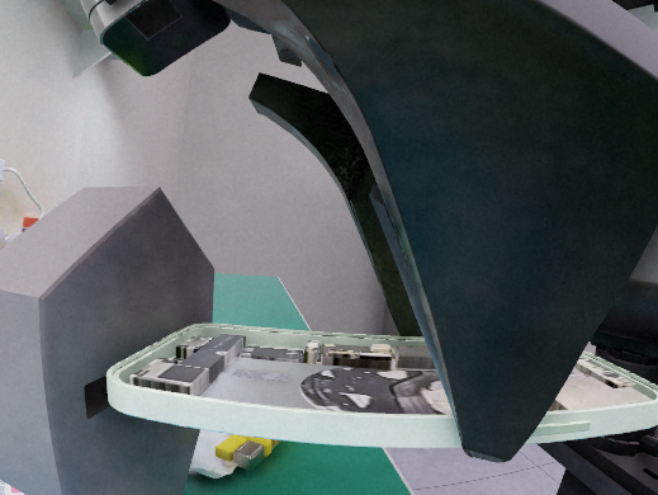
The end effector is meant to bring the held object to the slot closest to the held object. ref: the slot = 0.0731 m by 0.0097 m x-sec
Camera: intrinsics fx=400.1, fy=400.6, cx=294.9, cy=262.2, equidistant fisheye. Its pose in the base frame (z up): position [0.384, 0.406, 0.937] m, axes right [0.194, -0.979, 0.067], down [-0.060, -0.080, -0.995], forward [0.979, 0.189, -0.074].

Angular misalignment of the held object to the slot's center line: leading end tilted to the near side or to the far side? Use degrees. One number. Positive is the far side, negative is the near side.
-4
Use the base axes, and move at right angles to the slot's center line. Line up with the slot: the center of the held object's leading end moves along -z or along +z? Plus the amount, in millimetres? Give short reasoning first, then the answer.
Move toward the bottom of the picture ≈ 3.4 mm, along [-0.37, 0.00, -0.93]
Move to the far side ≈ 9.0 mm, along [0.93, 0.00, -0.37]
z: 3.4 × -0.93 + 9.0 × -0.37 = -6.5 mm
Answer: 6.5 mm -z
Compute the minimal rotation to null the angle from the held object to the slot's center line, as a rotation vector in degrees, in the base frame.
[1, 0, -4]
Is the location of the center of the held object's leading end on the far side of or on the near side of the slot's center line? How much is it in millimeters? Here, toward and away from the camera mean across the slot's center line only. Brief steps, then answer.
Leading end at x=154, y=353, slot at x=155, y=365
Gap along the axis ≈ 3.9 mm
Pushed straight in, it lands at x=143, y=351
Its miss has a component of 13.8 px to the near side
Scale that way ≈ 1.53 px/mm
Offset = 13.8 / 1.53 = 9.0 mm
Answer: 9.0 mm to the near side
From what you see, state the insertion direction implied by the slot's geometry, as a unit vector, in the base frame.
[0.00, 1.00, 0.00]
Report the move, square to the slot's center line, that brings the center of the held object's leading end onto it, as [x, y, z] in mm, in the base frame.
[7.1, 0.0, -6.5]
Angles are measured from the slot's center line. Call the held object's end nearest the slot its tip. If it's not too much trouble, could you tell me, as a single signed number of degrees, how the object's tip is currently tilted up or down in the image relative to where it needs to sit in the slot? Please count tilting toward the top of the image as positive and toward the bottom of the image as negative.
-3°
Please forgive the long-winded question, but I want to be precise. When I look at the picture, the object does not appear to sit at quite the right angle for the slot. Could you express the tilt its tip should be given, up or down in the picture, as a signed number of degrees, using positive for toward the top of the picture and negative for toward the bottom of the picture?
+3°
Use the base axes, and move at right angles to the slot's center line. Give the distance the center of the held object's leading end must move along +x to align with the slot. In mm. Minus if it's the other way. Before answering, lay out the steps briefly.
Move toward the bottom of the picture ≈ 3.4 mm, along [-0.37, 0.00, -0.93]
Move to the far side ≈ 9.0 mm, along [0.93, 0.00, -0.37]
x: 3.4 × -0.37 + 9.0 × 0.93 = 7.1 mm
Answer: 7.1
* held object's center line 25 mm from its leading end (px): x=231, y=364
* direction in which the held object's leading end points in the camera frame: [-0.99, -0.06, 0.12]
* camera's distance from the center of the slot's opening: 13.6 cm
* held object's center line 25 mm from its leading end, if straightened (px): x=229, y=367
